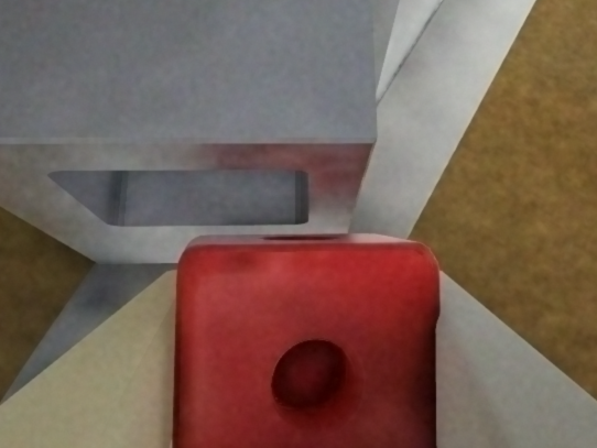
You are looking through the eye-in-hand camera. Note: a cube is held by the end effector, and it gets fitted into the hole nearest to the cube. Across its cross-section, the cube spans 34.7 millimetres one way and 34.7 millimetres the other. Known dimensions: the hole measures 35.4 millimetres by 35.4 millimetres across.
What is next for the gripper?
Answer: Swing the cube's rear end 14 degrees nearer to the camera, pivoting on its leading end. Turn it 7 degrees anticlockwise, as seen from its rear end. Move the cube 15.9 mm to the left and 4.2 mm further from the camera. Then slide it straight in.
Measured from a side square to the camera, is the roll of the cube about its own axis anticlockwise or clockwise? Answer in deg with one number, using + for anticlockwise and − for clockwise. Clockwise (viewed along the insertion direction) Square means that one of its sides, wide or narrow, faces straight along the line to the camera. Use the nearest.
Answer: -7
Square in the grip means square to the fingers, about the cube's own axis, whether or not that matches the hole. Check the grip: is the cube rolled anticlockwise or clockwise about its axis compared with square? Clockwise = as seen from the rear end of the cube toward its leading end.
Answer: Clockwise
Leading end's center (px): x=299, y=238
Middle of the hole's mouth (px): x=196, y=202
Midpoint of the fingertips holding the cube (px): x=305, y=314
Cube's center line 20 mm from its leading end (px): x=298, y=373
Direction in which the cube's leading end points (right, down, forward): [0.00, -0.99, 0.10]
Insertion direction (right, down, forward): [-0.03, -0.94, 0.34]
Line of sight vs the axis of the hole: 76 degrees
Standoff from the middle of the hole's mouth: 6.5 mm
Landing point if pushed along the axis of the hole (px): x=299, y=196
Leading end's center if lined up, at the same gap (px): x=194, y=243
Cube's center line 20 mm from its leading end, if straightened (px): x=299, y=377
